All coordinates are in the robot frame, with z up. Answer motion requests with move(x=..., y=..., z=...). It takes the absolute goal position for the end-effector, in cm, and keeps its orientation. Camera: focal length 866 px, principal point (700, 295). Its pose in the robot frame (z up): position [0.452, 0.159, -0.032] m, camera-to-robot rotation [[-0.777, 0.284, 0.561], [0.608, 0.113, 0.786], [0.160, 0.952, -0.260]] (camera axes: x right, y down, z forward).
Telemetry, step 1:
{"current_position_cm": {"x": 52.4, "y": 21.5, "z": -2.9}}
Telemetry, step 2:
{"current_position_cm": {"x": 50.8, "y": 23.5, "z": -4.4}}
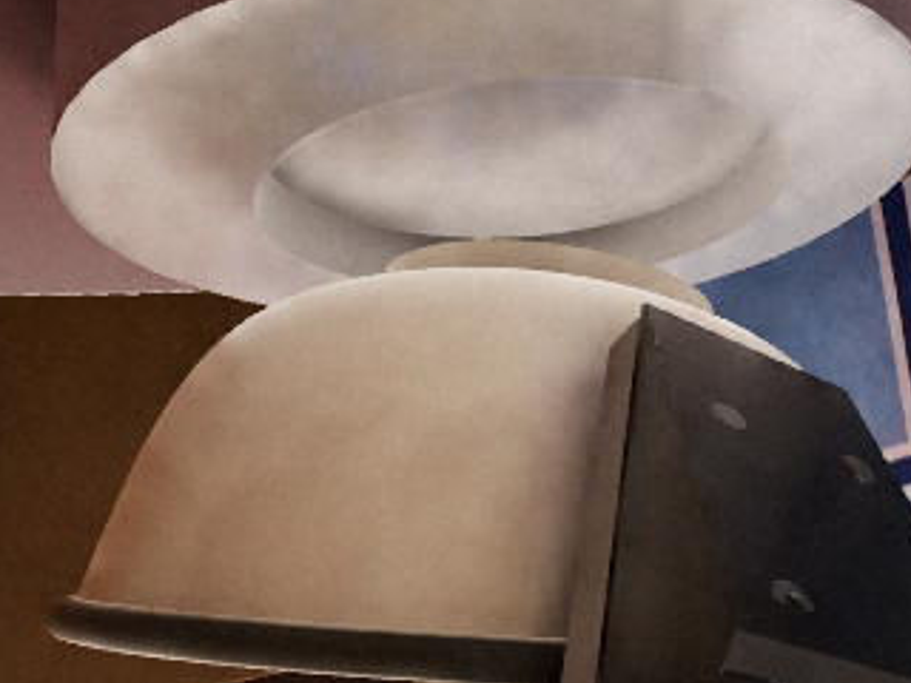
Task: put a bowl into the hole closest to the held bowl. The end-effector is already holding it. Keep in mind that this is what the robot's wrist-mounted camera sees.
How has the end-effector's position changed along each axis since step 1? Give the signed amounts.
{"x": -1.6, "y": 2.0, "z": -1.5}
